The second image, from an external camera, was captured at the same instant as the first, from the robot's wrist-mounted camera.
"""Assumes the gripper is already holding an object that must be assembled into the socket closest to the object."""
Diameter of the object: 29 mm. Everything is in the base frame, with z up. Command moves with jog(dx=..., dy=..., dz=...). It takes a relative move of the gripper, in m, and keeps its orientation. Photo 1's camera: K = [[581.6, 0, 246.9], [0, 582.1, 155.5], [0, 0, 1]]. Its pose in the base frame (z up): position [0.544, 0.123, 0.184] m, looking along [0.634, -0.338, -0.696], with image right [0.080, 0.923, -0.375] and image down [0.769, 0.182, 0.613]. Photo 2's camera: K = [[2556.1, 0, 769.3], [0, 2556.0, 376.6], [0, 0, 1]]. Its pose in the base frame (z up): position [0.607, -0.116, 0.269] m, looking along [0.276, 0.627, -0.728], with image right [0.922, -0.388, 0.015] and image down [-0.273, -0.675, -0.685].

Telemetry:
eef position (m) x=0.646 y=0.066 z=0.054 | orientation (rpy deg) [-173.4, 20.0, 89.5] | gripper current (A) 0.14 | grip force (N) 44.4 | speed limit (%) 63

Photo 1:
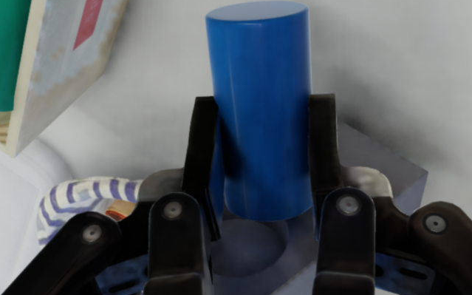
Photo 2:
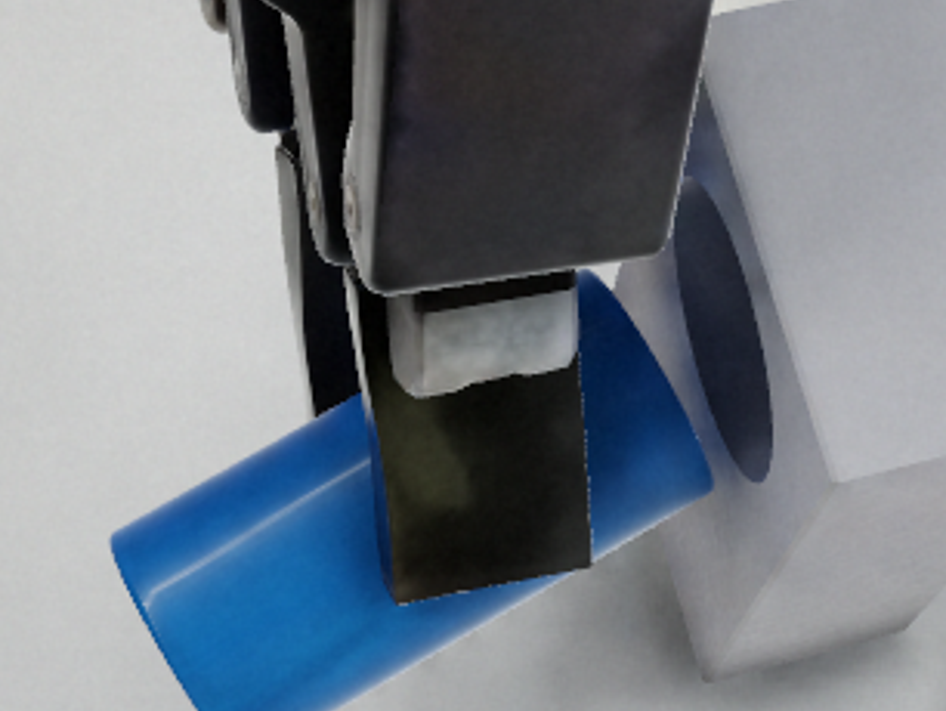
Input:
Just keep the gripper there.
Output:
jog(dx=0.000, dy=0.000, dz=0.000)
